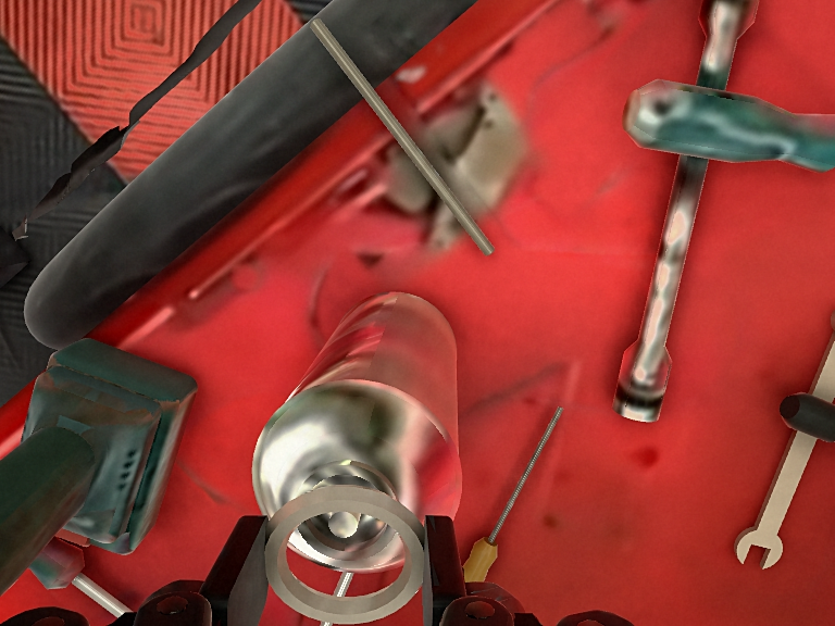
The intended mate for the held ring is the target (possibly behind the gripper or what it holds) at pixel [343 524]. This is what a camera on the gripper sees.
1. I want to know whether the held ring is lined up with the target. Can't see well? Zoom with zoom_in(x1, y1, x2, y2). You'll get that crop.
zoom_in(200, 366, 460, 626)
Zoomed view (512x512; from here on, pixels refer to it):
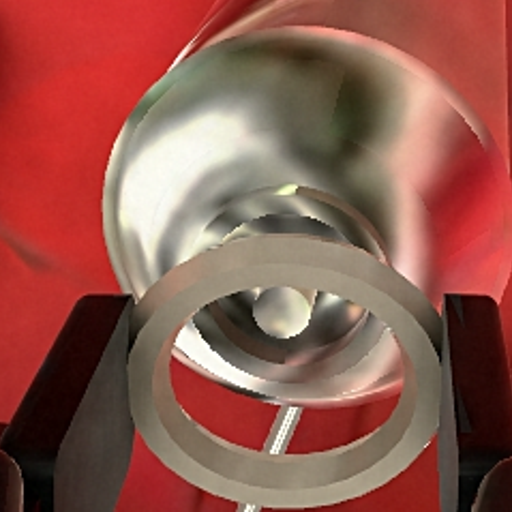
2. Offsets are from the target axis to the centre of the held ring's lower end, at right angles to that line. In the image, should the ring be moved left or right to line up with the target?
Left
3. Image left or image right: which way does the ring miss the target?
Image right
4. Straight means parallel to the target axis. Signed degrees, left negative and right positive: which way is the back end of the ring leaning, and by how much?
+6°
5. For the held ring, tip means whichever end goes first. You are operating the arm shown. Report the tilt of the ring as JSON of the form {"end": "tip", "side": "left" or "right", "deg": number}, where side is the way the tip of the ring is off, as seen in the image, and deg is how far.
{"end": "tip", "side": "left", "deg": 6}
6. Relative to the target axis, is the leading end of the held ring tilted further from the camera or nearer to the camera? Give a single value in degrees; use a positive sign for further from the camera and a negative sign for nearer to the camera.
-9
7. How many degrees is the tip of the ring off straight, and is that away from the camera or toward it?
9°, toward the camera
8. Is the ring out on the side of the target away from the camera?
No
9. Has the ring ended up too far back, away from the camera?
No
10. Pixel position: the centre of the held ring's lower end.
(289, 358)
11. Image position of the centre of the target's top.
(281, 312)
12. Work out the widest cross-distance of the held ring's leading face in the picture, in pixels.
323 px
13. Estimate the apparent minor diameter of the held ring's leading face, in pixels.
249 px
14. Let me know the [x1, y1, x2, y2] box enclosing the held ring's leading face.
[126, 227, 448, 477]
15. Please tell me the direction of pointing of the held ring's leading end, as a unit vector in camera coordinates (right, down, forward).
[-0.02, -0.39, 0.92]
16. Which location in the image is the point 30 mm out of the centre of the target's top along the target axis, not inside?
(239, 452)
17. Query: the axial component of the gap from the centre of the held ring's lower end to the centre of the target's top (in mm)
18.0 mm
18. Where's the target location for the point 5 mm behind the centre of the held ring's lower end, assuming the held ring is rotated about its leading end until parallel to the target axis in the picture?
(282, 382)
